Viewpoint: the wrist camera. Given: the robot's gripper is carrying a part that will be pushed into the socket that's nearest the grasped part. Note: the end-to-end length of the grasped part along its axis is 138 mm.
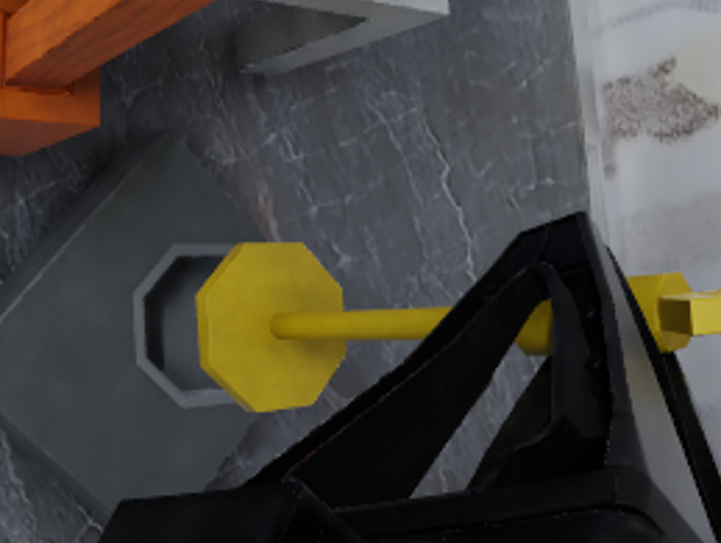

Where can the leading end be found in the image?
(267, 326)
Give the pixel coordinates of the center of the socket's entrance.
(207, 324)
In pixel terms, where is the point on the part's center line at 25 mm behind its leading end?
(336, 325)
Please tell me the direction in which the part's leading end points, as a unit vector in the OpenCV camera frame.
[-0.70, 0.19, 0.69]
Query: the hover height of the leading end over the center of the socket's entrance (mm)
51.1 mm
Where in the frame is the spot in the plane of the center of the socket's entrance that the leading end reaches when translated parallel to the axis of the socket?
(164, 324)
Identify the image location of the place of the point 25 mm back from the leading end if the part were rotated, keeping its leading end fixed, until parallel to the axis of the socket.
(334, 326)
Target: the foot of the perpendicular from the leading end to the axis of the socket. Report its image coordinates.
(315, 326)
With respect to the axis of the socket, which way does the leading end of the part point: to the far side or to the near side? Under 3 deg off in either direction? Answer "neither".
neither
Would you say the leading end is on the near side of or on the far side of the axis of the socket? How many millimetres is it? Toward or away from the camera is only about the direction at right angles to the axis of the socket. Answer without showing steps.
near side, 13.6 mm
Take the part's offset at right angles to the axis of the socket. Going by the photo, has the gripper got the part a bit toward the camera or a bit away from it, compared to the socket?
A bit toward the camera, 13.6 mm.
